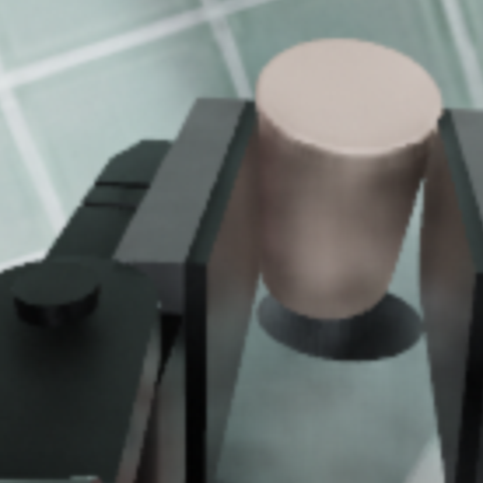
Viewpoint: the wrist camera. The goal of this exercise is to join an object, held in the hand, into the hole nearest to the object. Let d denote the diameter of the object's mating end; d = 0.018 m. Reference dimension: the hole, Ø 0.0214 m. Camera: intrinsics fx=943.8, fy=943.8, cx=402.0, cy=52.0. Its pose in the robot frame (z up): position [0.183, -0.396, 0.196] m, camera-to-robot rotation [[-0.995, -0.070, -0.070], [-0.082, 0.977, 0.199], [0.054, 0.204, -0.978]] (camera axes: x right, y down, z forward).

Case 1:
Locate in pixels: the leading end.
[326, 267]
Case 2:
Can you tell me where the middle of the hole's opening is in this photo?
[340, 317]
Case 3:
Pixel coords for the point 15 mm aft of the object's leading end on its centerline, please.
[338, 175]
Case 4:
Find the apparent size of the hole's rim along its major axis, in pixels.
167
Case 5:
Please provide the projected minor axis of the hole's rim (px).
80
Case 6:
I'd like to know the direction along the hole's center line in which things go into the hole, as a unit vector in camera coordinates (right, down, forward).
[-0.13, 0.97, 0.20]
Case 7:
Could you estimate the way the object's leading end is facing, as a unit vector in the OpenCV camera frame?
[-0.14, 0.81, 0.58]
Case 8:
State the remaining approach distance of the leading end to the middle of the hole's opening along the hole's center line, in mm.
9.8 mm
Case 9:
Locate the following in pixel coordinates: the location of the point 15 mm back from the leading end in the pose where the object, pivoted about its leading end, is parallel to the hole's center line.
[340, 147]
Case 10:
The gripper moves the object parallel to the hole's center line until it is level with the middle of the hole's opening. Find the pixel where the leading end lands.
[316, 342]
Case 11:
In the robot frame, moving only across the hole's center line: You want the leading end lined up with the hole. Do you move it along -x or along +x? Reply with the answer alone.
-x
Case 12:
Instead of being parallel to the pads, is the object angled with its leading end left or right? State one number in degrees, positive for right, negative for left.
-4
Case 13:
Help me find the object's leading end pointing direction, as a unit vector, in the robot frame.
[0.04, 0.91, -0.41]
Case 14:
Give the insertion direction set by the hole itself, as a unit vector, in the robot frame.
[0.05, 1.00, 0.00]
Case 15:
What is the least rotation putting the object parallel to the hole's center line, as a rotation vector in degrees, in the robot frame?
[24, -1, 0]
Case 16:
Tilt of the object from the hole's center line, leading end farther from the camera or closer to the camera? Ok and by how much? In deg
24° farther
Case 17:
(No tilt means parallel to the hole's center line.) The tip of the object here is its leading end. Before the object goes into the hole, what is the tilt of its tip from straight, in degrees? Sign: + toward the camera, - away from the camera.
-24°
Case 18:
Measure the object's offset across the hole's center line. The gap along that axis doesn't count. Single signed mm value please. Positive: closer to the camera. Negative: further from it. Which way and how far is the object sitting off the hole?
7.0
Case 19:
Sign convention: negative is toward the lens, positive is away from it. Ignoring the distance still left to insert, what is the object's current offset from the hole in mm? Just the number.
-7.0
